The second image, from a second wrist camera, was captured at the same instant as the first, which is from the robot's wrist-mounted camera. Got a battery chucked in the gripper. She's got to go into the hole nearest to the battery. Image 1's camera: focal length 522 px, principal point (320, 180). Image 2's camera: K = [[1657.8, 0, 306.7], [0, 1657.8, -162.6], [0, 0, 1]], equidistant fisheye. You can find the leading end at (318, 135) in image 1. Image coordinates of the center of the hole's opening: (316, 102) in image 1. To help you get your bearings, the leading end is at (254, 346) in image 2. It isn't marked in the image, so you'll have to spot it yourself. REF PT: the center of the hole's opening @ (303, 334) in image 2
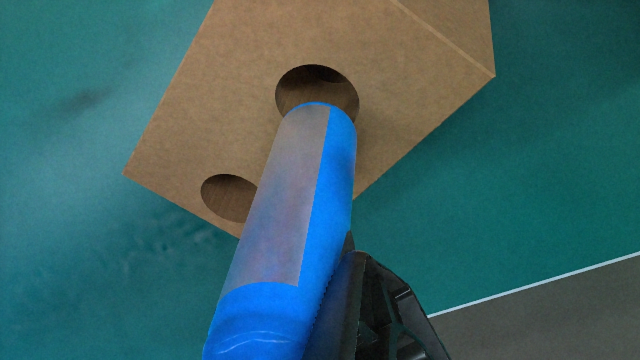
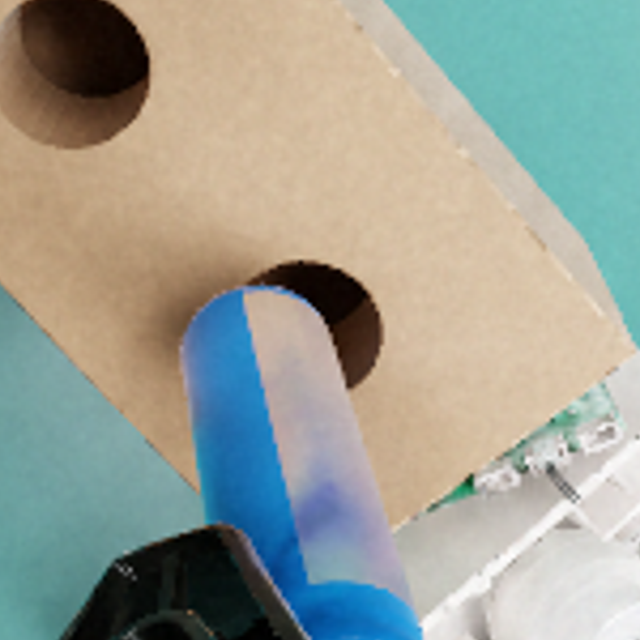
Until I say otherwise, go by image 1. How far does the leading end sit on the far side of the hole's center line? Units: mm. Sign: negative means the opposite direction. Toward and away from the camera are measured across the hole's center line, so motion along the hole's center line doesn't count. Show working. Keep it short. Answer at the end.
Image 1: leading end at (318, 135), hole at (316, 102)
Image 2: leading end at (254, 346), hole at (303, 334)
Let g be the gap along the axis, d the offset away from image 1's camera, and s the offset to the right in image 1
s ≈ 2.6 mm
In image 1 it looks 7.3 mm out along the axis: 0.6 g + 0.8 d - 0.01 s = 7.3
In image 2 it looks 1.4 mm out along the axis: 0.4 g - 0.48 d + 0.78 s = 1.4
Solving: g = 5.0 mm, d = 5.4 mm
=> +5.4

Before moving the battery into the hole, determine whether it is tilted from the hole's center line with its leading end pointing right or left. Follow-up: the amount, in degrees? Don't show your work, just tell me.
2 degrees left

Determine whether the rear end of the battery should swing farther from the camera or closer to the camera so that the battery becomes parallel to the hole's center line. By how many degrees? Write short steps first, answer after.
If it were straight, the battery would be seen about 40° from end-on
It's seen about 29° from end-on
Its rear end leans 40 - 29 = 11° closer to the camera, so its leading end points farther from the camera
=> 11 degrees farther
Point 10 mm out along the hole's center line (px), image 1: (308, 128)
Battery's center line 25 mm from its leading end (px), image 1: (304, 198)
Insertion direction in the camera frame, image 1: [0.18, -0.68, 0.71]
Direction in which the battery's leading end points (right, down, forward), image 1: [0.10, -0.55, 0.83]
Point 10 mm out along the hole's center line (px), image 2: (303, 367)
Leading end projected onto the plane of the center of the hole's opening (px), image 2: (255, 330)
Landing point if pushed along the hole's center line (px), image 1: (321, 123)

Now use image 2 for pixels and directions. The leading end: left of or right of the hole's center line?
Left

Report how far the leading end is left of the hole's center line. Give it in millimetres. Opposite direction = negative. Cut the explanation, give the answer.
+6.0

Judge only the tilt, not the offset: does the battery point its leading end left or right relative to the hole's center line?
Left
